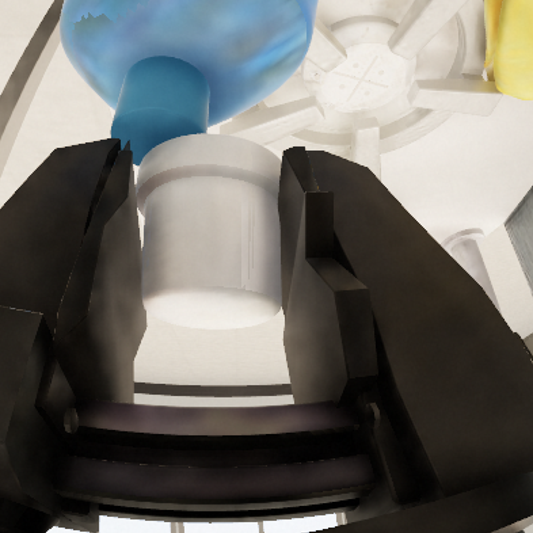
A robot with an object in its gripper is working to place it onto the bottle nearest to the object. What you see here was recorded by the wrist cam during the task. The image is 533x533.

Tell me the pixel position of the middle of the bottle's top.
(157, 143)
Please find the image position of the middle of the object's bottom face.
(213, 179)
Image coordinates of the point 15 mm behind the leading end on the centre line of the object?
(211, 260)
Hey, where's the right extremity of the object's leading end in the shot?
(286, 185)
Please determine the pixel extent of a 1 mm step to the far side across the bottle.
4.1
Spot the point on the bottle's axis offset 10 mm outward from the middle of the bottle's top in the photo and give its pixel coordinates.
(149, 196)
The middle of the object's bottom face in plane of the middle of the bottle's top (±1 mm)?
Yes
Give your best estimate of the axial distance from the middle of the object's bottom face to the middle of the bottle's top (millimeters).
1
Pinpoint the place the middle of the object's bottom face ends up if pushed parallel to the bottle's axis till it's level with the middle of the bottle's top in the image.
(213, 177)
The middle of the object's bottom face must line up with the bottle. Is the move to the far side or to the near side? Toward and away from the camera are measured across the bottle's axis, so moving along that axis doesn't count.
Near side
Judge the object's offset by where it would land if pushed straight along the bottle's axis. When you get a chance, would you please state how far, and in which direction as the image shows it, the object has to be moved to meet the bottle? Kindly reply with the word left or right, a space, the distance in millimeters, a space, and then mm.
left 10 mm
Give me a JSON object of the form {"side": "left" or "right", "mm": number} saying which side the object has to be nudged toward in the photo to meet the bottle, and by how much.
{"side": "left", "mm": 10}
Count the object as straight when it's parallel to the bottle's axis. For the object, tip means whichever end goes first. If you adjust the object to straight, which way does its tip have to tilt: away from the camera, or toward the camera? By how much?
Away from the camera, 2 degrees
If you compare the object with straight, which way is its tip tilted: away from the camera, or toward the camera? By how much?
Toward the camera, 2 degrees
